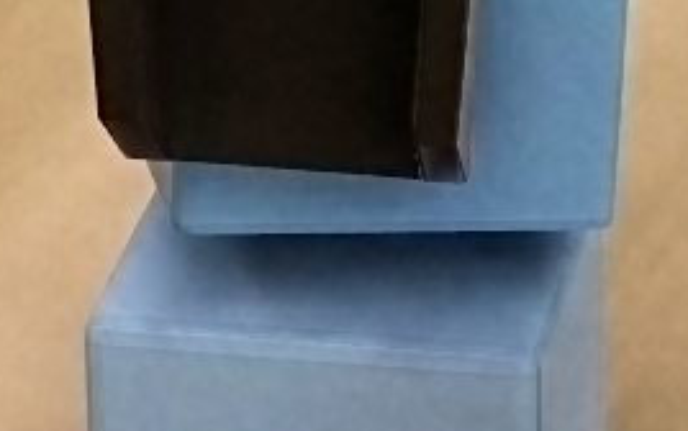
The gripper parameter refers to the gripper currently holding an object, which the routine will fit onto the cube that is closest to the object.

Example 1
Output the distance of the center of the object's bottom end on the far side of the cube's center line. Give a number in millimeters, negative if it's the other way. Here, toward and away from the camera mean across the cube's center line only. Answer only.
+6
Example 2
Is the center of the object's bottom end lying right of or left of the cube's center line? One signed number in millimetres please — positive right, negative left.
+1
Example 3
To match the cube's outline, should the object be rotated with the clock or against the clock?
with
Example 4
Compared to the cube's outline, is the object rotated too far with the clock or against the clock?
against
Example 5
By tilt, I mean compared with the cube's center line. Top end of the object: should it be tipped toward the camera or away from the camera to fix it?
toward
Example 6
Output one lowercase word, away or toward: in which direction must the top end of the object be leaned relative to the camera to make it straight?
toward
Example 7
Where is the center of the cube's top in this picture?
(348, 240)
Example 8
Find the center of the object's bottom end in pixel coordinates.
(356, 151)
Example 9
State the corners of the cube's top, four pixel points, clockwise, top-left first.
(176, 136), (610, 165), (535, 352), (73, 319)
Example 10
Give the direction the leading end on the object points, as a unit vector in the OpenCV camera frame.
[-0.05, 0.95, 0.32]
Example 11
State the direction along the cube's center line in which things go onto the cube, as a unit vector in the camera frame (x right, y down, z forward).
[0.01, 0.93, 0.37]
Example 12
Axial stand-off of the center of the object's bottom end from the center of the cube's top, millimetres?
3 mm
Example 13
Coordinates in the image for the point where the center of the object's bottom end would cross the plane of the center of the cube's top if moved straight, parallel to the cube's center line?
(357, 199)
